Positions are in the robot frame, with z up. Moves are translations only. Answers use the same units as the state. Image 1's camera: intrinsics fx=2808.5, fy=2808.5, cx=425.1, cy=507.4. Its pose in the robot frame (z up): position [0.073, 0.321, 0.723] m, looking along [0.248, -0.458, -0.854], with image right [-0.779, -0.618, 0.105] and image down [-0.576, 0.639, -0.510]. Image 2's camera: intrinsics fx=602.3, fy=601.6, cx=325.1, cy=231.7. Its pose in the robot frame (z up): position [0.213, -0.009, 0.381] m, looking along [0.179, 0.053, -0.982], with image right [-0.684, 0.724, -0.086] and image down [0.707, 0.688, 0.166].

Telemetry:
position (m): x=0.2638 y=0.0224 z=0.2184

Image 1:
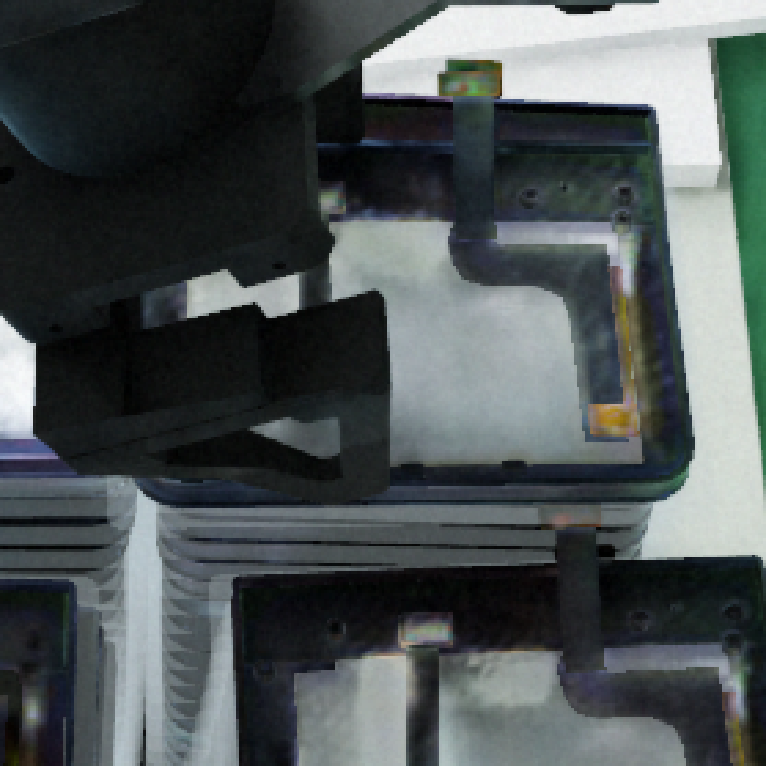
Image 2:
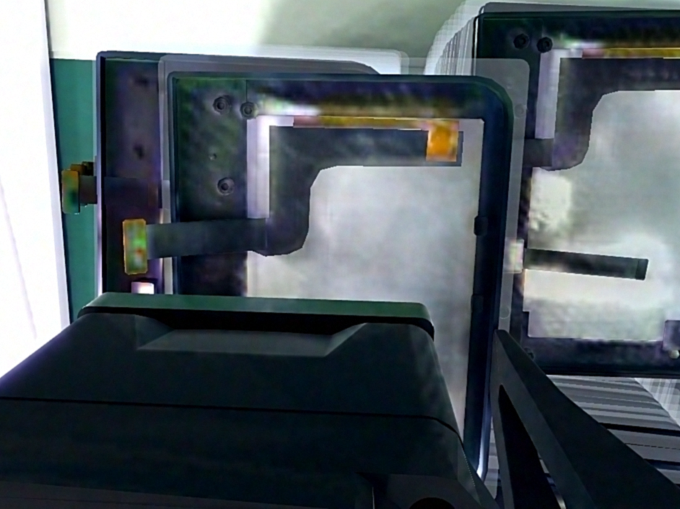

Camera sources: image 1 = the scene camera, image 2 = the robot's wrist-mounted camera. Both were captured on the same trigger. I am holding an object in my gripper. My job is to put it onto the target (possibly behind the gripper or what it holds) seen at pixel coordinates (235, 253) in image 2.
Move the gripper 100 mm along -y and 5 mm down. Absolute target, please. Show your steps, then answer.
Now at x=0.2638 y=0.0224 z=0.2184
Move by x=0.0000 y=-0.1000 z=-0.0050
x: 0.2638 + 0.0000 = 0.2638
y: 0.0224 - 0.1000 = -0.0776
z: 0.2184 - 0.0050 = 0.2134
Answer: x=0.2638 y=-0.0776 z=0.2134

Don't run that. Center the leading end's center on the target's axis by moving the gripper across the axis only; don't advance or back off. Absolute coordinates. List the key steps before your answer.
Now at x=0.2638 y=0.0224 z=0.2184
Move by x=0.0175 y=-0.0288 z=0.0000
x: 0.2638 + 0.0175 = 0.2813
y: 0.0224 - 0.0288 = -0.0064
z: 0.2184 + 0.0000 = 0.2184
Answer: x=0.2813 y=-0.0064 z=0.2184
